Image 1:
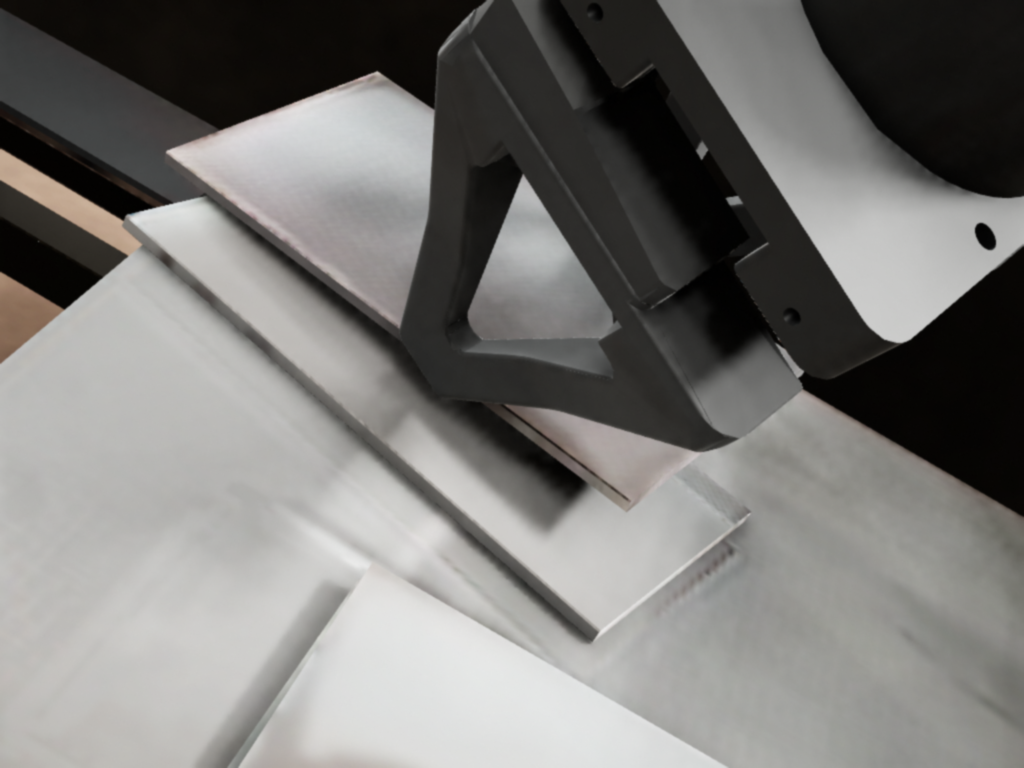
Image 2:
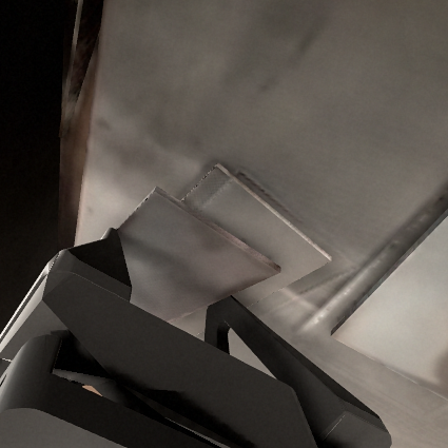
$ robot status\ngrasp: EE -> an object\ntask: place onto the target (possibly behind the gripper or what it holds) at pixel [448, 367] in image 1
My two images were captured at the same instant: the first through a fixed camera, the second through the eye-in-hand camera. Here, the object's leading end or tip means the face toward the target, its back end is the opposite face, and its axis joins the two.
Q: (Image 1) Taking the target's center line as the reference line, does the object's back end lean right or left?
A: Left
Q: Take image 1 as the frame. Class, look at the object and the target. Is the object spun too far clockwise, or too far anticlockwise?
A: clockwise
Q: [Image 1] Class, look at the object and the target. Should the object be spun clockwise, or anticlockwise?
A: anticlockwise
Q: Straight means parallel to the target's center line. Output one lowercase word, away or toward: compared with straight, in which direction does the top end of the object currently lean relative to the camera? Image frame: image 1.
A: toward
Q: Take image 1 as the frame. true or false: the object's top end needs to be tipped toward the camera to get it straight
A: false
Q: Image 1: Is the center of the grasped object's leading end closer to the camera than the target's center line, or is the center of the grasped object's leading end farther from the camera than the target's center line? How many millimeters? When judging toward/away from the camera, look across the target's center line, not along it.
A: 18.8 mm farther
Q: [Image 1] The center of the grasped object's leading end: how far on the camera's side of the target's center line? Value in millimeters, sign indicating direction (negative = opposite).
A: -18.8
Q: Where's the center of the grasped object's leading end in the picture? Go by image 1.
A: [484, 269]
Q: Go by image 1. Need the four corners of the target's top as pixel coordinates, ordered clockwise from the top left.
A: [123, 214], [332, 165], [754, 511], [600, 633]
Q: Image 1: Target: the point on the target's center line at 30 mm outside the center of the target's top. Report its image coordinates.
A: [517, 239]
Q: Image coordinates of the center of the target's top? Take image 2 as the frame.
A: [196, 270]
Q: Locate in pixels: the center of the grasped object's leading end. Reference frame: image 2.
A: [152, 274]
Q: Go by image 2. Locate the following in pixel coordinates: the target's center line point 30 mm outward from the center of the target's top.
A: [173, 320]
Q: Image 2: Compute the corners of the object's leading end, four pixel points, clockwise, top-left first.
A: [156, 185], [281, 267], [150, 328], [67, 279]
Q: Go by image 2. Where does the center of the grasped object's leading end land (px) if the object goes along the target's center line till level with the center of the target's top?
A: [162, 257]
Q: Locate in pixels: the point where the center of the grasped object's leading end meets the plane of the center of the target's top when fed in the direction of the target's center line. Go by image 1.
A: [458, 316]
